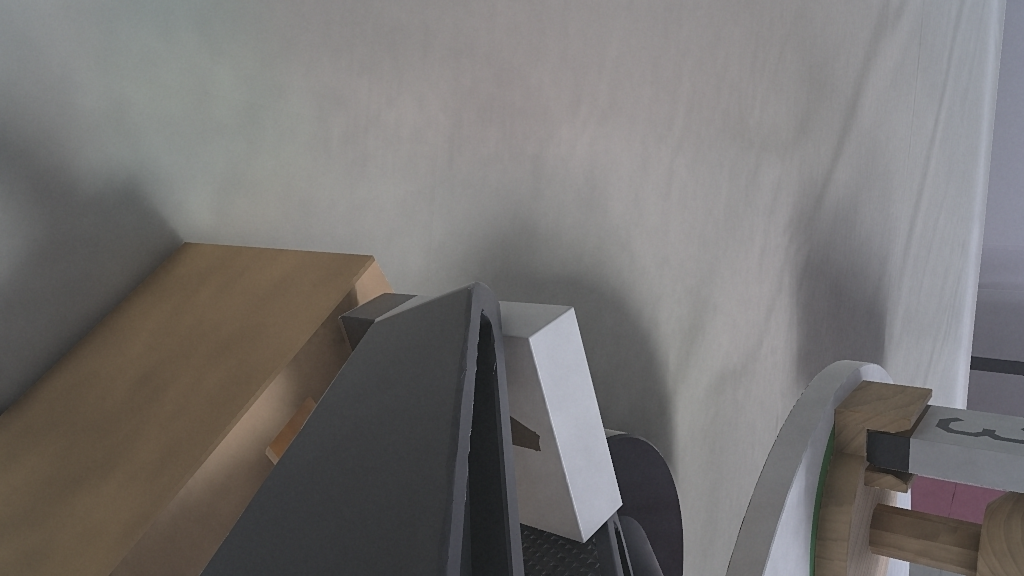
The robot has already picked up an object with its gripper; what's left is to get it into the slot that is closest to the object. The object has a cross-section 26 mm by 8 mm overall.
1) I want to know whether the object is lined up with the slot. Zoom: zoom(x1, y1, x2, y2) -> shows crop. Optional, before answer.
zoom(150, 6, 720, 576)
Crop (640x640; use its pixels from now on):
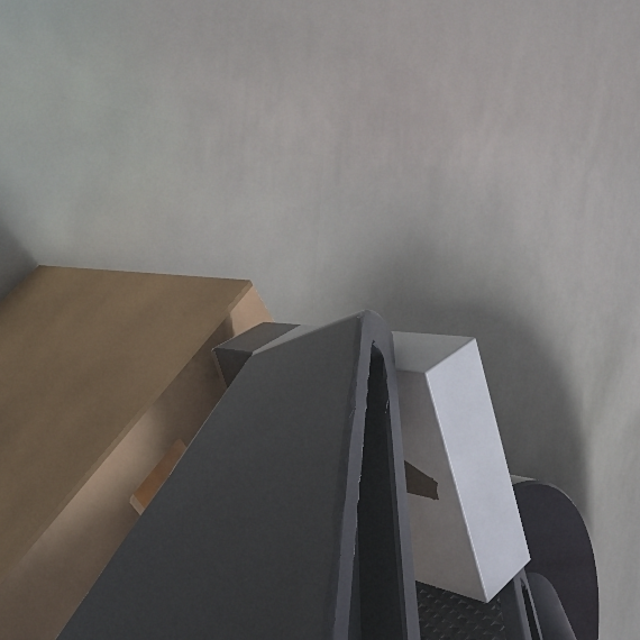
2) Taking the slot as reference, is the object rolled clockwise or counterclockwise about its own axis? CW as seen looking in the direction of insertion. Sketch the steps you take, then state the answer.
Across its leading end, its midline runs from (230, 334) to (292, 517)
Matched to the slot, that would run from (205, 354) to (313, 497)
So it's rolled about 18° clockwise
So: clockwise
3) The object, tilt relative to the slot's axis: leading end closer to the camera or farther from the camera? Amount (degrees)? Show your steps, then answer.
If it were straight, the object would be seen about 48° from end-on
It's seen about 39° from end-on
Its rear end leans 48 - 39 = 9° closer to the camera, so its leading end points farther from the camera
So: farther, 9 degrees
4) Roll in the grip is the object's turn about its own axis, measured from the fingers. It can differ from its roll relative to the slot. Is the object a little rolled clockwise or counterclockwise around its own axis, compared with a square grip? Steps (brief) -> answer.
Across its leading end, its midline runs from (230, 334) to (292, 517)
Square in the fingers, that would run from (207, 352) to (312, 498)
So it's rolled about 17° clockwise
So: clockwise
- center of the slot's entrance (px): (209, 540)
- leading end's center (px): (262, 429)
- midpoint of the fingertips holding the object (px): (405, 441)
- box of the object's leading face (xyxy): [205, 321, 313, 534]
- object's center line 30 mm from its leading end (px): (444, 465)
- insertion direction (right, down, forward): [-0.82, -0.07, 0.57]
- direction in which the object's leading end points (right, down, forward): [-0.72, -0.04, 0.69]
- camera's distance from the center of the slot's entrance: 12.4 cm
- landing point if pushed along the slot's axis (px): (239, 425)
